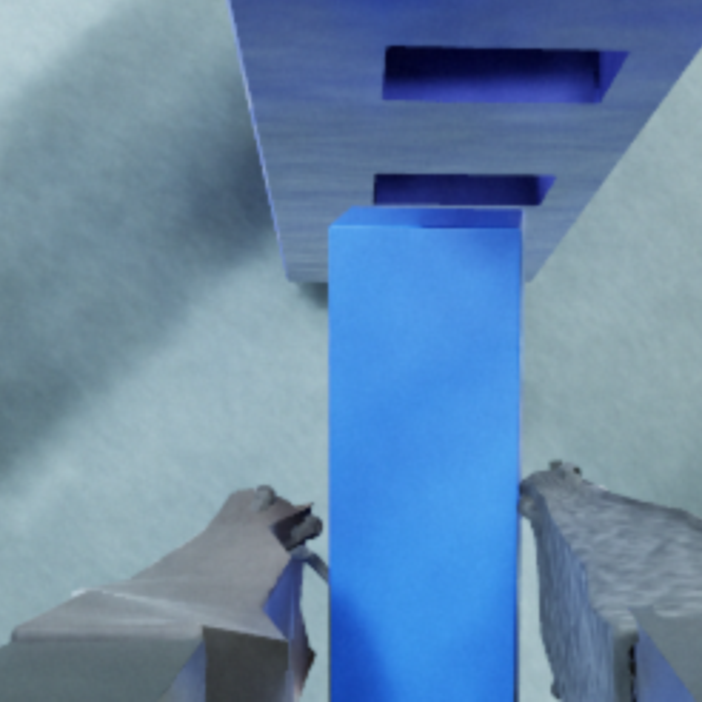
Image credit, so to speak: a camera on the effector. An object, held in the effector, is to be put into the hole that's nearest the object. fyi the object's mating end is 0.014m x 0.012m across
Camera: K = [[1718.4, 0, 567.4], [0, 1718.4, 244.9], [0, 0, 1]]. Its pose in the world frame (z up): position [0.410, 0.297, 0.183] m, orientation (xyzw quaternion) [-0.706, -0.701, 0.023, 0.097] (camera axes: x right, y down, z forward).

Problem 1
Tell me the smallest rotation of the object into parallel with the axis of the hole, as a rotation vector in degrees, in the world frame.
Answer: [0, -17, 0]

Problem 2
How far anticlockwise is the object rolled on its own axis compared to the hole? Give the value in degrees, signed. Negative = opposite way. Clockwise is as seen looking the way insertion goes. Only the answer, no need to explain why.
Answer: 7

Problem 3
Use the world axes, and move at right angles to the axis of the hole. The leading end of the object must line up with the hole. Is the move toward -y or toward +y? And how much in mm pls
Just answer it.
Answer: 5.1 mm +y

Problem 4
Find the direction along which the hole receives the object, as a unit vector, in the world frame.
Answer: [-1.00, 0.00, 0.00]

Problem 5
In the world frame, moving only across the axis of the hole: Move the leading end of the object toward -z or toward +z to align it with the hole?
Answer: +z

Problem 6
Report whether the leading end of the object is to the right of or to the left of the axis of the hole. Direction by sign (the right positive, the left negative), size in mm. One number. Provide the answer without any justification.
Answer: -5.2

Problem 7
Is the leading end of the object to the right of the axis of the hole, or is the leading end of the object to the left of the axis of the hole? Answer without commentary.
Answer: Left

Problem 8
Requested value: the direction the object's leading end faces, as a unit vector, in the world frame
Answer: [-0.96, 0.00, 0.29]

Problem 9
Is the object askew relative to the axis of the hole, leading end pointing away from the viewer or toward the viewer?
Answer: Toward

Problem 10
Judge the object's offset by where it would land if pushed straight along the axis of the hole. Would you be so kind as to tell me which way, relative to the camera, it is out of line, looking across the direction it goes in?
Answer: Away from the camera

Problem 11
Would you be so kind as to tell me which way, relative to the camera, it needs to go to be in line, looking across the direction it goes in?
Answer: Toward the camera
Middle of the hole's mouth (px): (499, 76)
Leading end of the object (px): (431, 216)
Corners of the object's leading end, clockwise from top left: (327, 224), (348, 206), (525, 209), (521, 227)
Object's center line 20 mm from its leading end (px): (429, 474)
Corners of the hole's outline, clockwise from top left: (385, 45), (630, 50), (599, 104), (381, 100)
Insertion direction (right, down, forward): [-0.02, -0.99, 0.17]
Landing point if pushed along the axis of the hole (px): (431, 86)
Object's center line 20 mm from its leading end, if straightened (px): (432, 483)
